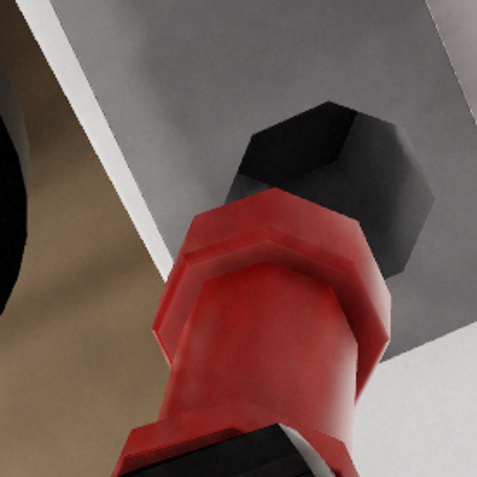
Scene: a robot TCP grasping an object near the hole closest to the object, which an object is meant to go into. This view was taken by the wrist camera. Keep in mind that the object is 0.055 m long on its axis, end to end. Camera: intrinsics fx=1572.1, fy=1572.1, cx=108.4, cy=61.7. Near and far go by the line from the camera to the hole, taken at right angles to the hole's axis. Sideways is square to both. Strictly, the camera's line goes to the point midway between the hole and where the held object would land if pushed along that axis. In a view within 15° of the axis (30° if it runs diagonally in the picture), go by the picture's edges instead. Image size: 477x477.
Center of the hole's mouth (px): (328, 204)
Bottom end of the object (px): (276, 286)
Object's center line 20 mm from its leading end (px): (258, 402)
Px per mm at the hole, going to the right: 9.3
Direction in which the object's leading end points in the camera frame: [0.17, -0.33, 0.93]
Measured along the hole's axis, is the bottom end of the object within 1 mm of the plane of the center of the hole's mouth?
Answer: No
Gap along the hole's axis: 2.67 cm
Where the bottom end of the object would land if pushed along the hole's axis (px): (241, 191)
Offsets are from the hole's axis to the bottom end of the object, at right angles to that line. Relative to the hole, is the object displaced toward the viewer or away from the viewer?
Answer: Toward the viewer
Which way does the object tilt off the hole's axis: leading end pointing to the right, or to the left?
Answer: Right
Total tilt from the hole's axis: 13.4 degrees
